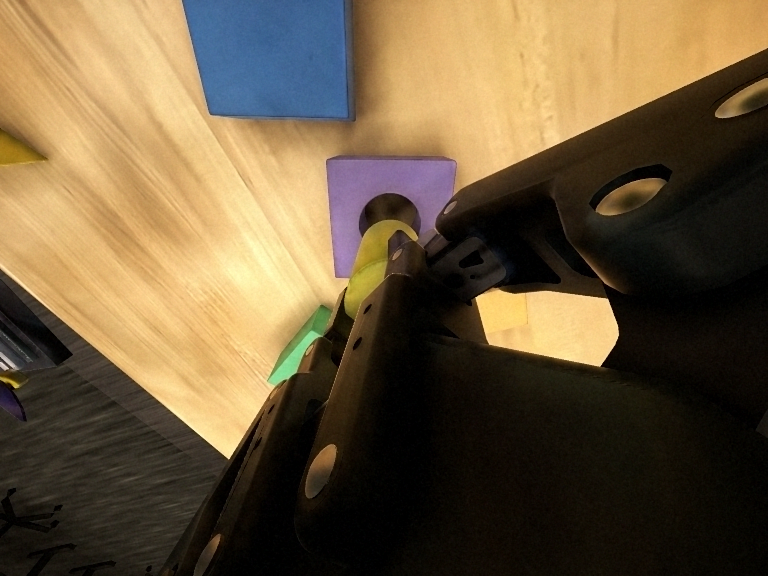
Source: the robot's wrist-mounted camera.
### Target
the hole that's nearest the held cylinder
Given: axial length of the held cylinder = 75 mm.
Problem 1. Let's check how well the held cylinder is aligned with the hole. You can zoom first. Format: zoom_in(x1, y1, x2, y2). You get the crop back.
zoom_in(310, 120, 490, 300)
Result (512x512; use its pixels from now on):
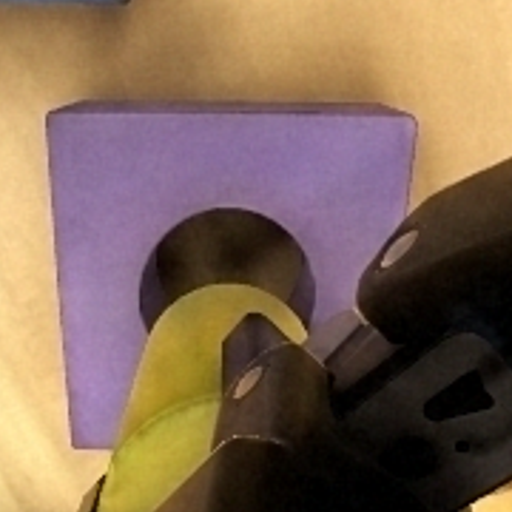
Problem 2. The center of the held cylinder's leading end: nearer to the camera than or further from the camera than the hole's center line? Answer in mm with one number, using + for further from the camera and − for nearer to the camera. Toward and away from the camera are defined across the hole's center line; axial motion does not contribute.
14.1
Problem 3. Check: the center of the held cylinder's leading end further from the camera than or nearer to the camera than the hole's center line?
Further
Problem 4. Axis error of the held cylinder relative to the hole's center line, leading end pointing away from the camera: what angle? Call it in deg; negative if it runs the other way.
4.1
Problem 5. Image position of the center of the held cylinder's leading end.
(228, 368)
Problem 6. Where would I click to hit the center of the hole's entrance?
(227, 299)
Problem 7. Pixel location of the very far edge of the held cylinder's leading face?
(230, 447)
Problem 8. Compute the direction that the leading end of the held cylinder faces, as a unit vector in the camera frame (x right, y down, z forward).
[0.02, -0.42, 0.91]
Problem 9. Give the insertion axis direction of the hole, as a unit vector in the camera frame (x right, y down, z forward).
[0.01, -0.48, 0.88]
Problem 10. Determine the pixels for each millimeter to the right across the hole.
4.5
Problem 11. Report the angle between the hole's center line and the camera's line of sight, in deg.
16.1
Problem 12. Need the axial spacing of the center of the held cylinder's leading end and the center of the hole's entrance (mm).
5.6
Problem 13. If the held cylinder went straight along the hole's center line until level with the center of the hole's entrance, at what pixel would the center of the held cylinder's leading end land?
(228, 360)
